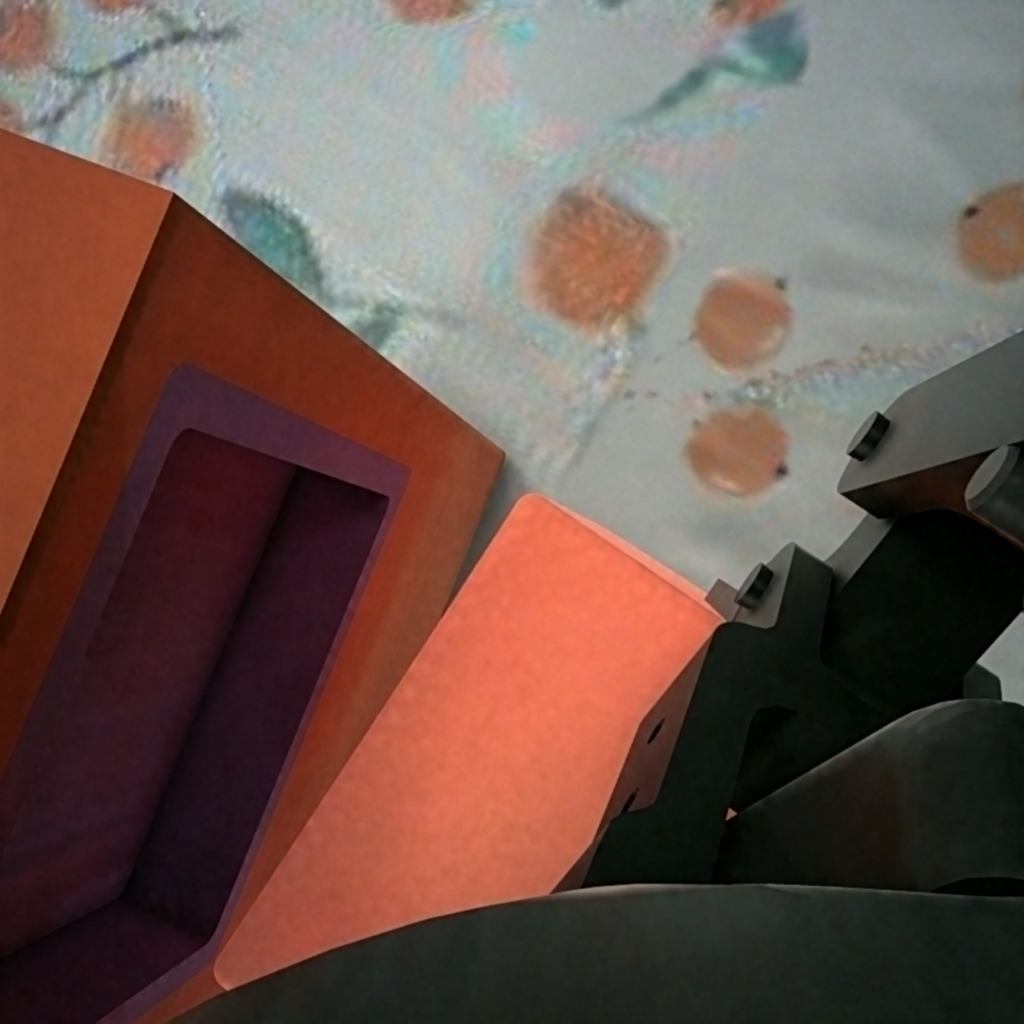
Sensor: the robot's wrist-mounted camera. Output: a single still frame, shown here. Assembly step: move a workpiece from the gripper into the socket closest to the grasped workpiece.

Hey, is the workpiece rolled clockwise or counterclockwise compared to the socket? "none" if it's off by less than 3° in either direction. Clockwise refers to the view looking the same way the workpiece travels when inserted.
none
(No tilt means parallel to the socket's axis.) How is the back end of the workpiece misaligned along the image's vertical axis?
Tilted down
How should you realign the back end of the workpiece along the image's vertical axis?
Tilt it up
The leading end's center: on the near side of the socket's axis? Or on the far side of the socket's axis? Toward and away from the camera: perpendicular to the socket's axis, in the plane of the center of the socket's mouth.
far side
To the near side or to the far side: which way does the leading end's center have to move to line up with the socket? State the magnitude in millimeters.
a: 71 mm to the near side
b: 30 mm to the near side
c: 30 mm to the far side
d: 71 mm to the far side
b
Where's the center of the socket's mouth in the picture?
[199, 749]
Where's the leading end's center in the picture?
[435, 703]
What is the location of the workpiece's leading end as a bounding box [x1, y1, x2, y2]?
[200, 485, 594, 973]
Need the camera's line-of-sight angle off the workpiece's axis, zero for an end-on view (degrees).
81
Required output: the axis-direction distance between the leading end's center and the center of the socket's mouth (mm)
19
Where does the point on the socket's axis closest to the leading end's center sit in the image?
[338, 815]
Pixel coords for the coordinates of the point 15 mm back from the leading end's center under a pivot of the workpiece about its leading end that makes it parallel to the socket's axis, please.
[527, 744]
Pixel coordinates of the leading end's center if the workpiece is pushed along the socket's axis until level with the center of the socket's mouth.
[321, 653]
